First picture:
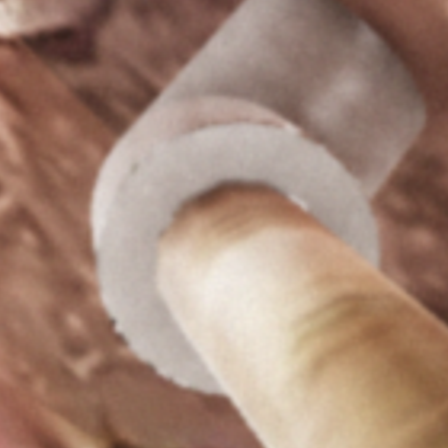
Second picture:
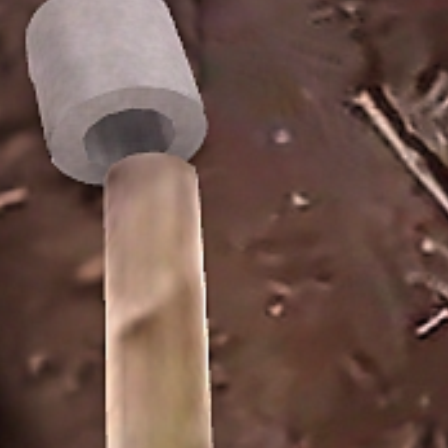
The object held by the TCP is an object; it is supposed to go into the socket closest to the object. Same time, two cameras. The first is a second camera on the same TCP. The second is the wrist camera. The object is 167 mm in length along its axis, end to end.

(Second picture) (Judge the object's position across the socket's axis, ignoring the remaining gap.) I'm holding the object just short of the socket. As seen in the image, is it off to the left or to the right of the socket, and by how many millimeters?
To the right, 2.2 mm
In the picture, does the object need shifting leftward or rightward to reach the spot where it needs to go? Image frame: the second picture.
It needs shifting leftward.
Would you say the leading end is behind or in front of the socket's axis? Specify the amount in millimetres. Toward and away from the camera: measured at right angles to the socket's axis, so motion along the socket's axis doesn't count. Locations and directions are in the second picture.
behind, 0.6 mm
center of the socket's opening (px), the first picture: (240, 260)
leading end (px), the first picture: (237, 262)
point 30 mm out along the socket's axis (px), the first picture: (272, 312)
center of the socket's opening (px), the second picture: (129, 139)
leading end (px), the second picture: (151, 178)
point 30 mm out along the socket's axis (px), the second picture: (159, 254)
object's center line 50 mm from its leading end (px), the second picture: (158, 409)
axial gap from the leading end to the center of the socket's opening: 11.3 mm
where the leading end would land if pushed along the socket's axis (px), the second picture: (140, 138)
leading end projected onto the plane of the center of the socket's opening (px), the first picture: (227, 245)
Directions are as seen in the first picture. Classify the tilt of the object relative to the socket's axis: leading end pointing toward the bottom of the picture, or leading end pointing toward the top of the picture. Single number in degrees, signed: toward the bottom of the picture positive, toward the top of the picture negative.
-6
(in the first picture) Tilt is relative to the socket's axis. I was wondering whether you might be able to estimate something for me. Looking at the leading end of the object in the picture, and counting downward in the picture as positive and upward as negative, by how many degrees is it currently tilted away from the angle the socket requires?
-6°
